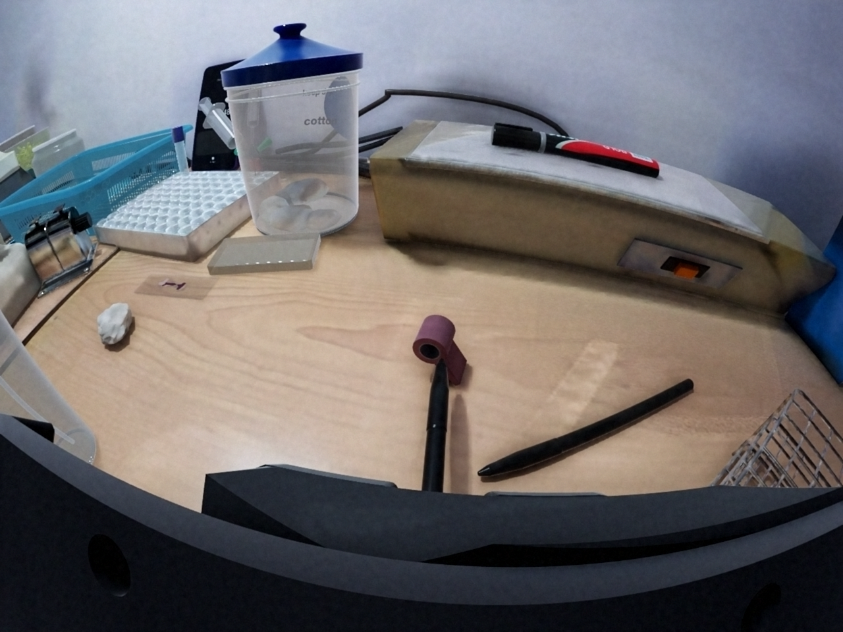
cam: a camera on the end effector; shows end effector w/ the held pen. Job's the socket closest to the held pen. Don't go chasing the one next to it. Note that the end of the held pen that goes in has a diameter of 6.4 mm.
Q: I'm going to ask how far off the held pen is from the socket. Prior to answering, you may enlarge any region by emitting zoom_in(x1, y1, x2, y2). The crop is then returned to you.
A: zoom_in(380, 300, 480, 400)
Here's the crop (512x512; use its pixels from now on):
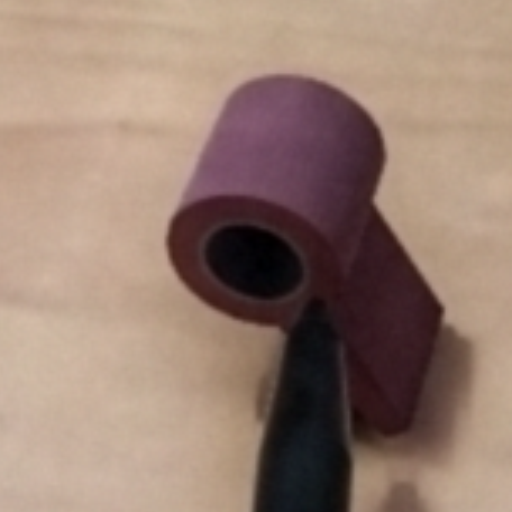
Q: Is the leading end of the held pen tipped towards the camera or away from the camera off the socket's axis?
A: Away
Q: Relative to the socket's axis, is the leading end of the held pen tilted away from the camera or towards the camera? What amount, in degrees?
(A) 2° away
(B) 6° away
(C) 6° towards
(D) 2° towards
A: B
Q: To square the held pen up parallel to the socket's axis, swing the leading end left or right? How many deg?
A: 11° right
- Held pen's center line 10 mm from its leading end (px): (310,381)
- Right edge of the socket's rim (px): (302,281)
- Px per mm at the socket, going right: 10.8
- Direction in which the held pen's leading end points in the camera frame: [0.08, -0.60, 0.79]
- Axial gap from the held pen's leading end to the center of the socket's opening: 2.1 mm
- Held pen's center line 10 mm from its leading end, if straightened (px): (286,383)
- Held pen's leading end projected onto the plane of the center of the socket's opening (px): (321,287)
